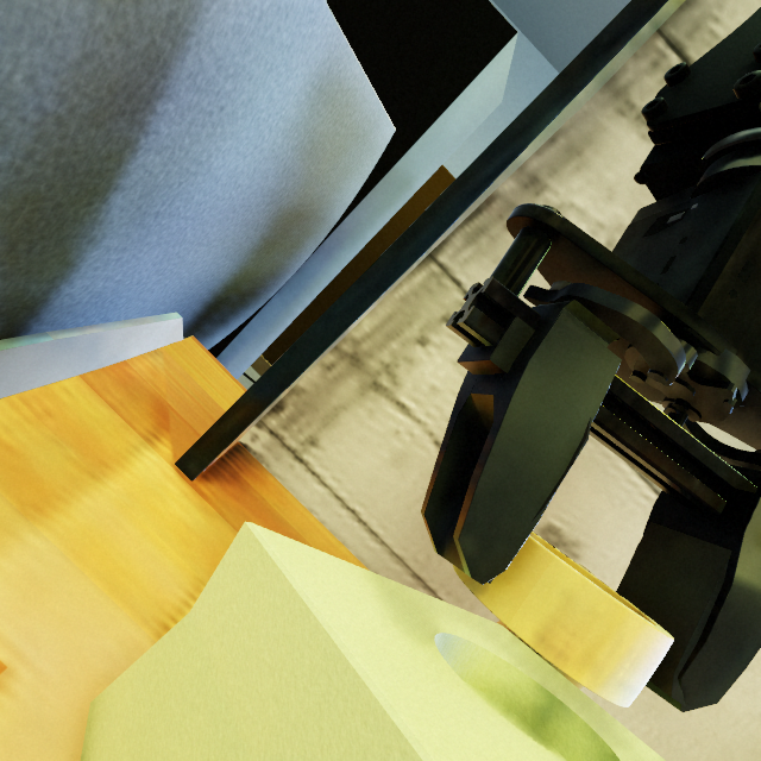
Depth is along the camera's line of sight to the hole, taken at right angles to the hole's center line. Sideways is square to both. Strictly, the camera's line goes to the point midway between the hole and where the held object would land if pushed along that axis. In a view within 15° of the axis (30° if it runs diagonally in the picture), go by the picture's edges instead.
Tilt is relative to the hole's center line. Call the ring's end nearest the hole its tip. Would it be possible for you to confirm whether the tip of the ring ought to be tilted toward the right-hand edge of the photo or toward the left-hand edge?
It ought to be tilted toward the right-hand edge.
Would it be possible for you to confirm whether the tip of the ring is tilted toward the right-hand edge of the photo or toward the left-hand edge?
It is tilted toward the left-hand edge.
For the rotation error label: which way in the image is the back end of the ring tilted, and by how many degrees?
Right, 6°
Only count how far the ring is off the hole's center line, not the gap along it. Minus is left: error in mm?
-4.5 mm
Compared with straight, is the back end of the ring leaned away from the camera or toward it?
Toward the camera
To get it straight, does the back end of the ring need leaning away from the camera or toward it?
Away from the camera
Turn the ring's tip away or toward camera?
toward
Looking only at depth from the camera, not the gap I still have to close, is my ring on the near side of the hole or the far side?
It's on the near side.
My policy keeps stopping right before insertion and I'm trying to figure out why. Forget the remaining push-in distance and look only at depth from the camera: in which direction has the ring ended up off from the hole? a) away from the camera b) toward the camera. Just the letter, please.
b
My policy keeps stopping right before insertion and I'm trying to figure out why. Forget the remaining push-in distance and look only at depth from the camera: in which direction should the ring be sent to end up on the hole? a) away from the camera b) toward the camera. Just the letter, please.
a
